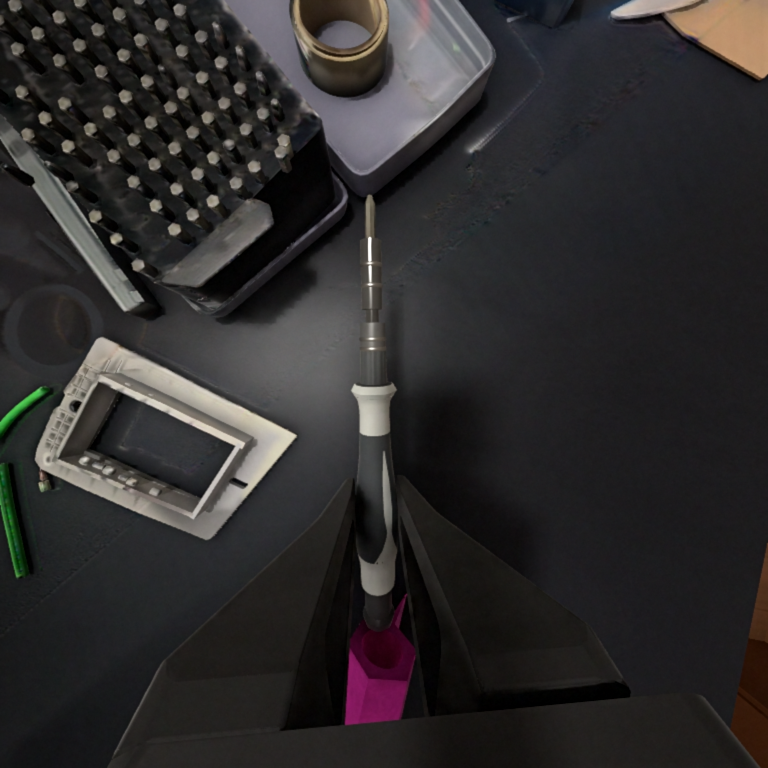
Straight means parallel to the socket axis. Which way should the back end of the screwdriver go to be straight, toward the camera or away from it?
Away from the camera, by 14.7°.

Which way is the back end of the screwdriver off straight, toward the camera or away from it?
Toward the camera, by 14.7°.

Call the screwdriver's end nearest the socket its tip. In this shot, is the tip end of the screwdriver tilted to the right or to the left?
It's tilted to the right.

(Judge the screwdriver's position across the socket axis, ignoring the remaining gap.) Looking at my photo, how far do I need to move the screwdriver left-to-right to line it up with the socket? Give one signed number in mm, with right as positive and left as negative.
+4.2 mm

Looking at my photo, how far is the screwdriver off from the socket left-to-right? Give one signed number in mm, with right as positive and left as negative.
-4.2 mm

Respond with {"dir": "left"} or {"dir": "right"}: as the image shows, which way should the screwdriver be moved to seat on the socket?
{"dir": "right"}

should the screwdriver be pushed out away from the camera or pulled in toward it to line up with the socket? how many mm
pulled in toward the camera, 6.4 mm

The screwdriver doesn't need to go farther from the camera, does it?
No, it doesn't.
